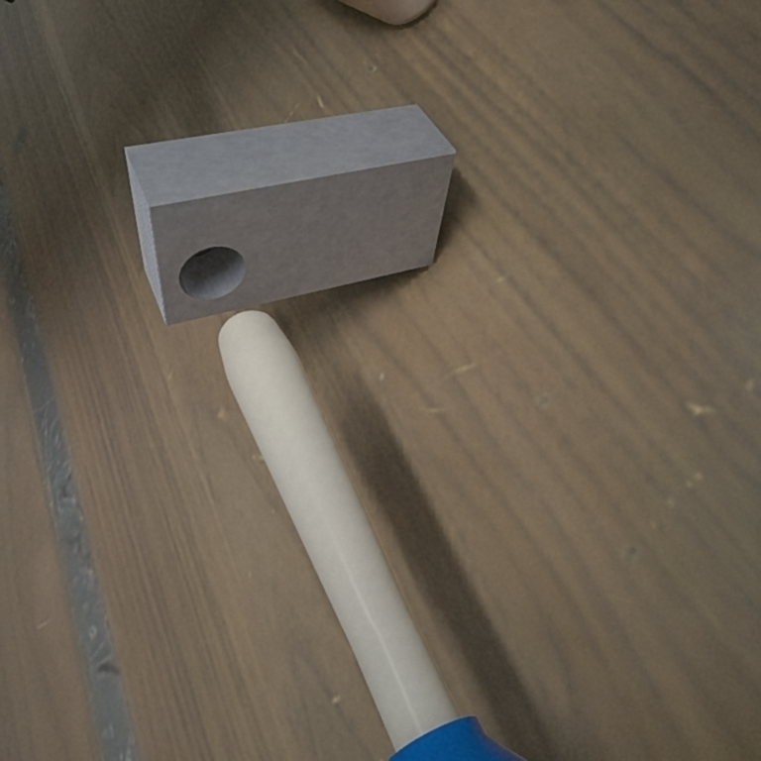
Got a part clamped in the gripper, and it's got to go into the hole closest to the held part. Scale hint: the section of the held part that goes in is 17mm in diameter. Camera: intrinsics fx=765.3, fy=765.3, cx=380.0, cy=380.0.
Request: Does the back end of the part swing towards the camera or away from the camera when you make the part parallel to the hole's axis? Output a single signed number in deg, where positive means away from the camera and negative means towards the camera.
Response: 1.1
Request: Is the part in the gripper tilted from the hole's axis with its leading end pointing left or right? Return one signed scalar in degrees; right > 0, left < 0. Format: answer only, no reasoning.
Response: 0.7
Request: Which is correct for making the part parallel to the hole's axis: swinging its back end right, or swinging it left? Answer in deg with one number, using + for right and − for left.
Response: 0.7
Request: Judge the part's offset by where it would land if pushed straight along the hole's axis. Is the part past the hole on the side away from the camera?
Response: No
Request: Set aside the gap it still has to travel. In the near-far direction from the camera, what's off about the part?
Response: It's too near the camera.
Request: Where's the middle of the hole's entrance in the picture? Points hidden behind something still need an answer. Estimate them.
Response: (213, 273)
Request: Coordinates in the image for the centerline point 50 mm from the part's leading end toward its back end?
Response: (317, 491)
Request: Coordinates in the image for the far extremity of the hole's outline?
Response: (223, 295)
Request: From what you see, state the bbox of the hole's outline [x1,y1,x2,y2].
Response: [179, 246, 245, 299]
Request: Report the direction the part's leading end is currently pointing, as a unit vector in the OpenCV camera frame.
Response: [-0.40, -0.72, 0.57]
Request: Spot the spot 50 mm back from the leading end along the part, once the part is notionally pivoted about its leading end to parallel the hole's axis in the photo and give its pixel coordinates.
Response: (321, 492)
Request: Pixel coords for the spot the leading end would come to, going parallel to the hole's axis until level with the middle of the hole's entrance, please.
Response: (212, 259)
